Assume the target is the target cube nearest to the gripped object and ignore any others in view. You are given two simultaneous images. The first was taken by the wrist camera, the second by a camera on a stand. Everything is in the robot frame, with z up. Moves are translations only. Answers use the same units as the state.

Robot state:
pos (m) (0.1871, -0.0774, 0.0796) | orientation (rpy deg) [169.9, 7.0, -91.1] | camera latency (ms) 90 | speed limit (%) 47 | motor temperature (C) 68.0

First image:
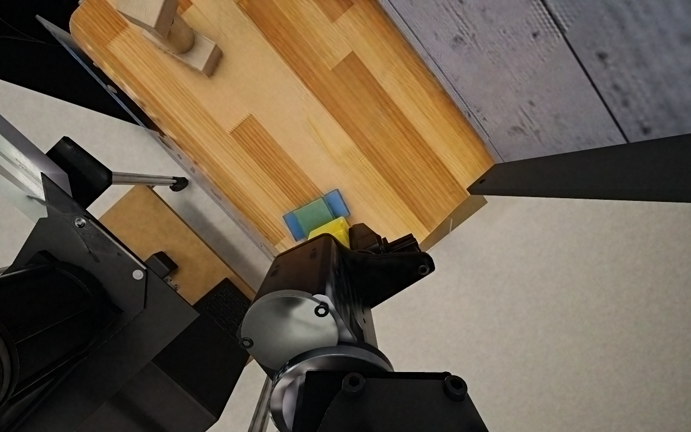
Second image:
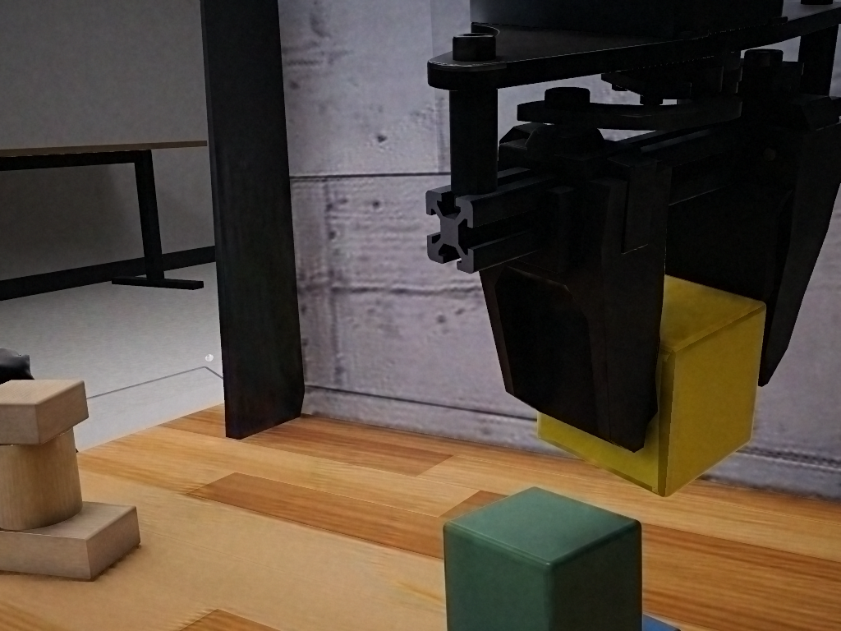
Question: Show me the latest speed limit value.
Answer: 47%
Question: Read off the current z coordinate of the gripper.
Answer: 0.0796 m
